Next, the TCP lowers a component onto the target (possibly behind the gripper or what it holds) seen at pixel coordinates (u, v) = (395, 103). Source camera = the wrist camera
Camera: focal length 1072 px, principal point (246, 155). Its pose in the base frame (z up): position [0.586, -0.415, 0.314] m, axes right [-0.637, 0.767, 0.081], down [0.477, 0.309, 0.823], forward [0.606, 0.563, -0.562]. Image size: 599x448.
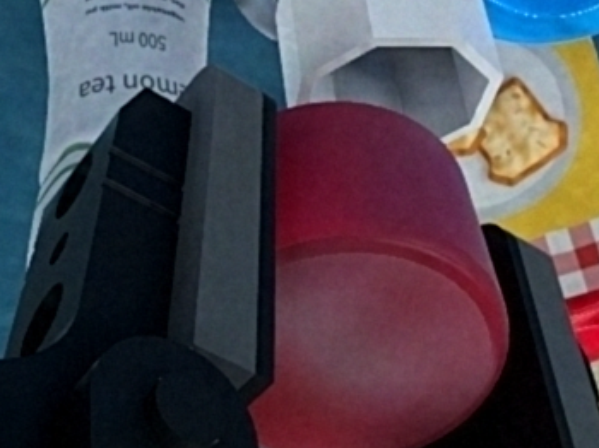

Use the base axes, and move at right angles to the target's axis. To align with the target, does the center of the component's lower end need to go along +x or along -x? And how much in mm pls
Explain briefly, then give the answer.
Move right ≈ 9.2 mm, along [-0.77, 0.64, 0.00]
Move to the far side ≈ 0.9 mm, along [0.64, 0.77, 0.00]
x: 9.2 × -0.77 + 0.9 × 0.64 = -6.5 mm
So: 6.5 mm -x
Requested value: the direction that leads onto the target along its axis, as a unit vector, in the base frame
[0.00, 0.00, -1.00]
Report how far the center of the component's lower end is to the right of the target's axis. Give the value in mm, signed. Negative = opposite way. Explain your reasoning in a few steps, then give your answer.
Leading end at (329, 220), target at (395, 103)
Gap along the axis ≈ 14.1 mm
Pushed straight on, it lands at (313, 113)
Its miss has a component of 82.1 px left
Scale that way ≈ 8.94 px/mm
Offset = 82.1 / 8.94 = 9.2 mm
So: -9.2
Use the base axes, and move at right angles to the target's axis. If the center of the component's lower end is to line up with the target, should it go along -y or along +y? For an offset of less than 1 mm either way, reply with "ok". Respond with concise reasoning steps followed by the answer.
Move right ≈ 9.2 mm, along [-0.77, 0.64, 0.00]
Move to the far side ≈ 0.9 mm, along [0.64, 0.77, 0.00]
y: 9.2 × 0.64 + 0.9 × 0.77 = 6.6 mm
So: +y
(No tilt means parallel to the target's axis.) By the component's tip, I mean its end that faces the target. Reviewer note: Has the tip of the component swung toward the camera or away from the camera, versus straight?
The tip has swung 22° away from the camera.
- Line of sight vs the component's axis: 38°
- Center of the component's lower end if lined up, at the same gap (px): (416, 210)
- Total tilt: 22°
